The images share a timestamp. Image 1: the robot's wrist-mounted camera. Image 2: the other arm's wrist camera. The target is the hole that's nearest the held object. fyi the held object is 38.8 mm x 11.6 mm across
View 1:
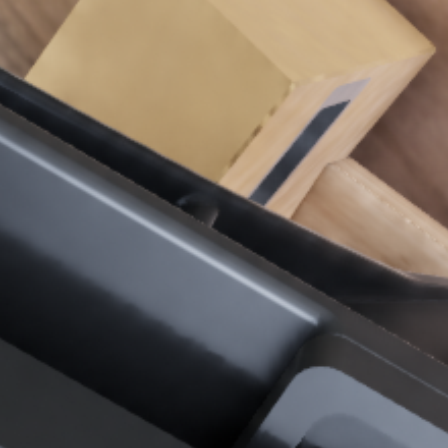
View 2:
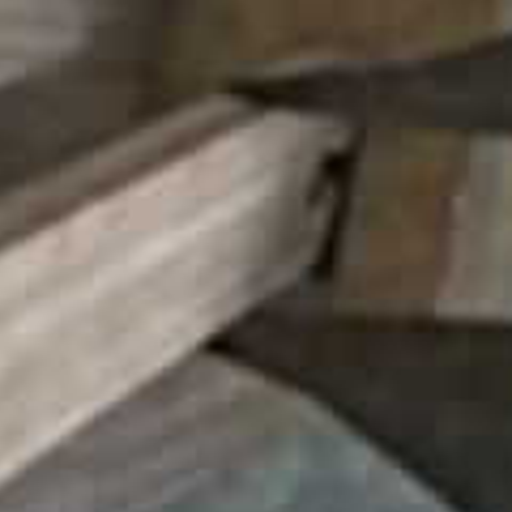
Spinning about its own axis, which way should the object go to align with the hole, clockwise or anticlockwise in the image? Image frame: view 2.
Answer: It should go anticlockwise.
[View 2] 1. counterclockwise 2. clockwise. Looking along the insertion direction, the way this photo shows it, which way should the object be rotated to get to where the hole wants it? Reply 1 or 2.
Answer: 1
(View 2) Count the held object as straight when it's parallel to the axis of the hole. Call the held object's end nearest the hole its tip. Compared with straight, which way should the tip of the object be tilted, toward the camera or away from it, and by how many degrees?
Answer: Away from the camera, 5°
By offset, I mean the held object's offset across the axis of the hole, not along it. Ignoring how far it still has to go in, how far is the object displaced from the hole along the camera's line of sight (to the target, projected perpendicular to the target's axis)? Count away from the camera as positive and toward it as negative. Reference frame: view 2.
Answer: -4 mm
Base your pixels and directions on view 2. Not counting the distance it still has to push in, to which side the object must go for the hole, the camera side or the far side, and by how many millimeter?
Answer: To the far side, 4 mm.
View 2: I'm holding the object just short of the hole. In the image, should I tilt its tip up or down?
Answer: Down
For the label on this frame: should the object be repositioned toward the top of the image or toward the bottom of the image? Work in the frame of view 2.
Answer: Bottom
